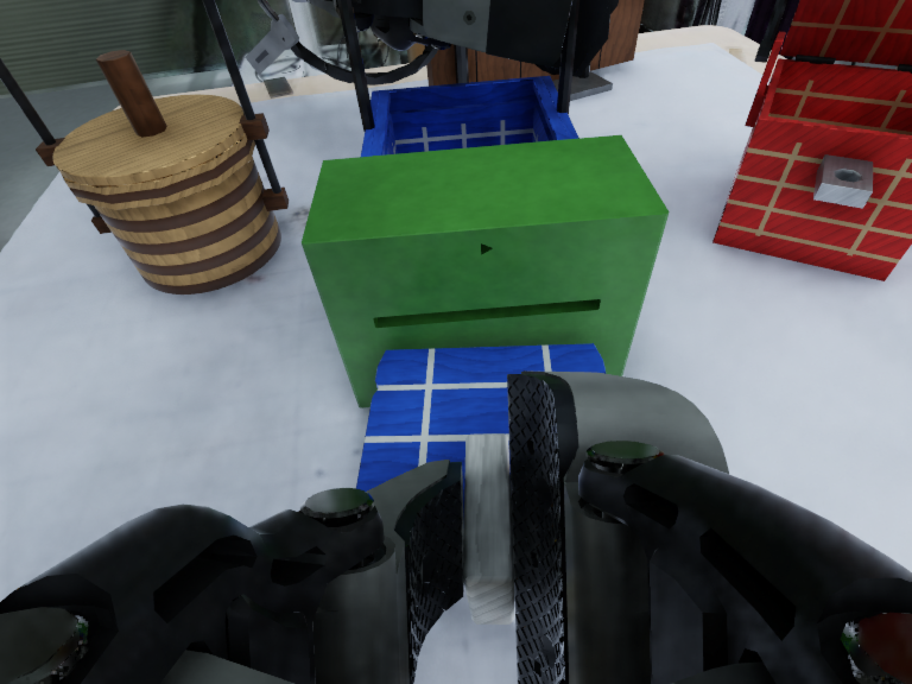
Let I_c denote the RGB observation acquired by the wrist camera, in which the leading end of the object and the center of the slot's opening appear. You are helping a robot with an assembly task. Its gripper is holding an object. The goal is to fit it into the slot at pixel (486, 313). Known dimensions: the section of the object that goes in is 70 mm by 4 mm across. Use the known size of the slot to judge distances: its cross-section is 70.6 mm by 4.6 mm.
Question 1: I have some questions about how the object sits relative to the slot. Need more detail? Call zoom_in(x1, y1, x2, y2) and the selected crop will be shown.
zoom_in(130, 164, 650, 684)
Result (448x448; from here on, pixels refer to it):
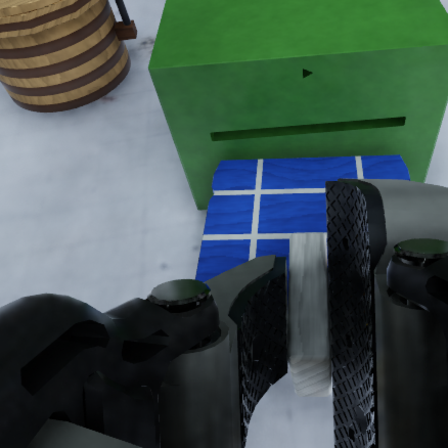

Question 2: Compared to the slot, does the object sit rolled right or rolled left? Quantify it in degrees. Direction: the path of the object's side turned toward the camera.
0.9 degrees left

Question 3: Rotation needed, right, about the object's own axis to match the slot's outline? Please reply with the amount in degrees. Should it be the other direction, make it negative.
0.9

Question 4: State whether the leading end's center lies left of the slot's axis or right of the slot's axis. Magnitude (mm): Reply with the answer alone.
1 mm left

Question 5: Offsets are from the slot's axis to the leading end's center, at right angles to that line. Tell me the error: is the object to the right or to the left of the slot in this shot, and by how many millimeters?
To the left, 1 millimeter

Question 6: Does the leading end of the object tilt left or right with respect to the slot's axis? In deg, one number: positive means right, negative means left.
4.7

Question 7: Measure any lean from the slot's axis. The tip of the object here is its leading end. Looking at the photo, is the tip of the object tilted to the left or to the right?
To the right.

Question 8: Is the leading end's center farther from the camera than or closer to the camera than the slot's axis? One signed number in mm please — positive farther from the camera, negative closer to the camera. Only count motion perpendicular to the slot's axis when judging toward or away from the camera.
11

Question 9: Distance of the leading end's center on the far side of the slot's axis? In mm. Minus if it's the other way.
11

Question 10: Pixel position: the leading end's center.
(309, 160)

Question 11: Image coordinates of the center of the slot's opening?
(307, 129)

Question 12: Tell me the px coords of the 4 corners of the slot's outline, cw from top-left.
(209, 132), (406, 116), (404, 125), (212, 141)

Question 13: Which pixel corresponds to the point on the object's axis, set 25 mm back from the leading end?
(310, 216)

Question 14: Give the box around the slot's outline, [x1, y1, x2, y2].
[209, 116, 406, 141]

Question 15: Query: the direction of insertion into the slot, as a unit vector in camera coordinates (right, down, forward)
[-0.05, -0.73, 0.68]

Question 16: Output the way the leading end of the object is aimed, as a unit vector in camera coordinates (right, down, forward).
[0.03, -0.73, 0.68]

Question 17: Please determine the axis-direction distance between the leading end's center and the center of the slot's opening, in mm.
5

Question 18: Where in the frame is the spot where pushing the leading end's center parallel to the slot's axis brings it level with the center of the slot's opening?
(307, 150)

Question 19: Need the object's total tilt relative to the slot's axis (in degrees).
4.7
